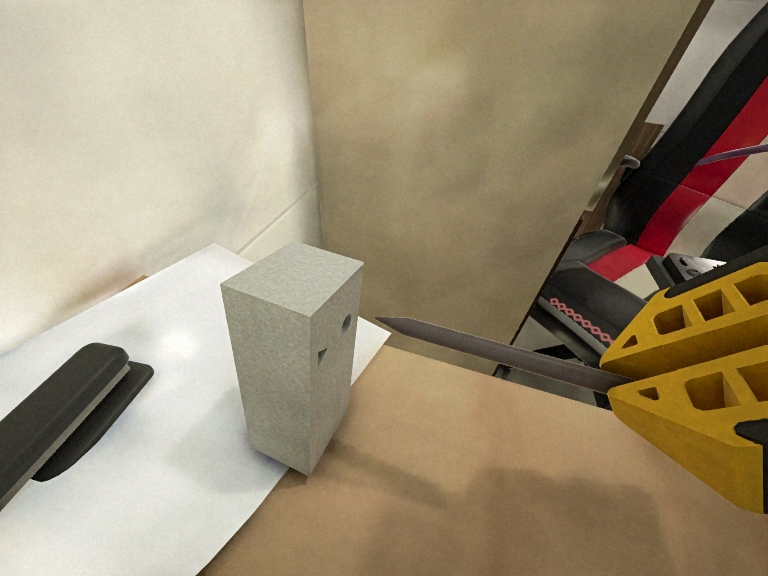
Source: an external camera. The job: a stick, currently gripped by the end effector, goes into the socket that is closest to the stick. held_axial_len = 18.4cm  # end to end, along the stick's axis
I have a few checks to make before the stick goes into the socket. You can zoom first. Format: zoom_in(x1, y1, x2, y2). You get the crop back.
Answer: zoom_in(310, 250, 430, 370)
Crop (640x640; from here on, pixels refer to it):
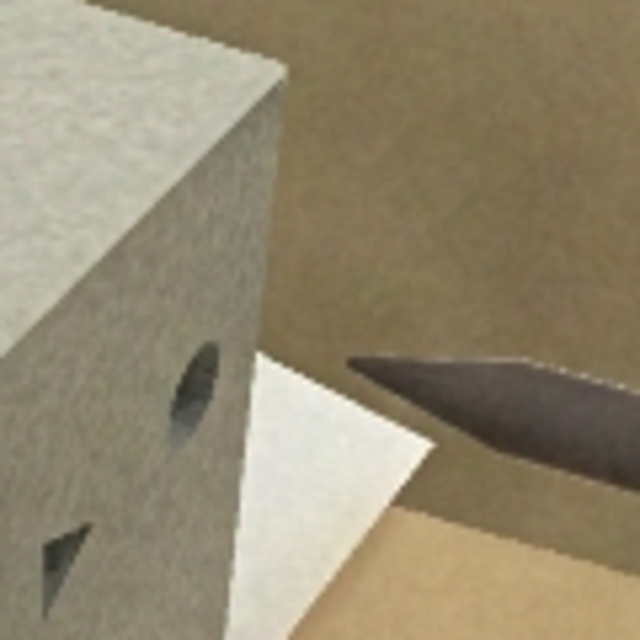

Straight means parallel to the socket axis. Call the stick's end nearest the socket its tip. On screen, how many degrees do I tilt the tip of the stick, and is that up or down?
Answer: 3°, up

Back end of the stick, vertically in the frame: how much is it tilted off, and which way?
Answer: 3°, up

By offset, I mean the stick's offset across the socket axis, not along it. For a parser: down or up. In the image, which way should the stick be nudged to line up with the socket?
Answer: down

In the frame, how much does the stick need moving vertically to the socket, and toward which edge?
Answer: 7.1 mm, toward the bottom edge

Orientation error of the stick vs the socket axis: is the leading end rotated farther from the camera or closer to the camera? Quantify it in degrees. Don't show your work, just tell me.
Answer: 2° farther
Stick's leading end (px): (346, 361)
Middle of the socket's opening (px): (193, 395)
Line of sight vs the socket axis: 72°
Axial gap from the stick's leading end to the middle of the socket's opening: 11.5 mm
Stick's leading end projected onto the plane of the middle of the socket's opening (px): (226, 319)
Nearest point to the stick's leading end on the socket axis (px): (315, 439)
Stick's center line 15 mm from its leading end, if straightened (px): (511, 417)
